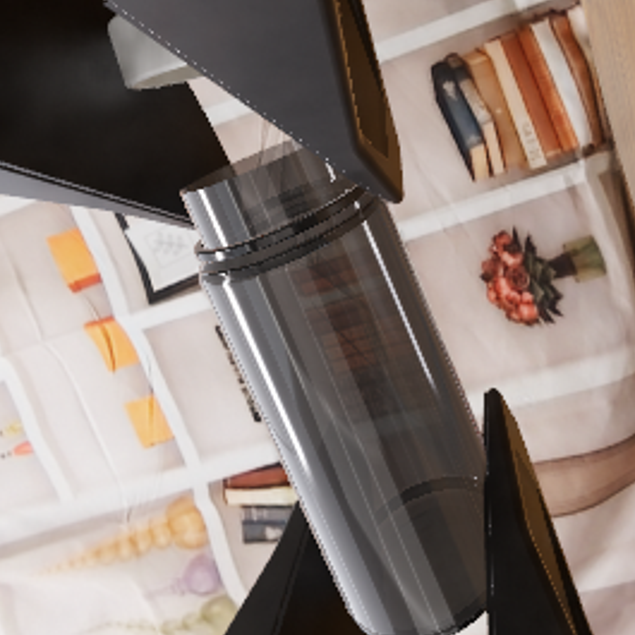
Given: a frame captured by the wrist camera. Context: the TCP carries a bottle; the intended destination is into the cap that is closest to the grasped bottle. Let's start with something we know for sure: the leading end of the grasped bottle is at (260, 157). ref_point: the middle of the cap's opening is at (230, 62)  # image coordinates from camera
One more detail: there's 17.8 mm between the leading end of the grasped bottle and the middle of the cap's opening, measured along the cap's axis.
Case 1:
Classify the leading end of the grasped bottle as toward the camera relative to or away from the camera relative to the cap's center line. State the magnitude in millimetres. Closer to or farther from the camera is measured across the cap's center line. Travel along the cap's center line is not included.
Hard to tell from this view: probably between 10.0 mm toward and 10.0 mm away. I'd look again from closer, or from another side.
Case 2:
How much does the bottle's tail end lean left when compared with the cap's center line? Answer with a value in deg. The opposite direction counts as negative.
-6
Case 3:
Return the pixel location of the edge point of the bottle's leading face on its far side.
(258, 151)
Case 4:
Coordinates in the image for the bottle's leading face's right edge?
(337, 125)
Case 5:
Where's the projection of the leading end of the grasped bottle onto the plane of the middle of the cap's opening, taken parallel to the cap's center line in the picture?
(231, 62)
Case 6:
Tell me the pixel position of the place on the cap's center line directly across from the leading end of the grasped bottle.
(259, 158)
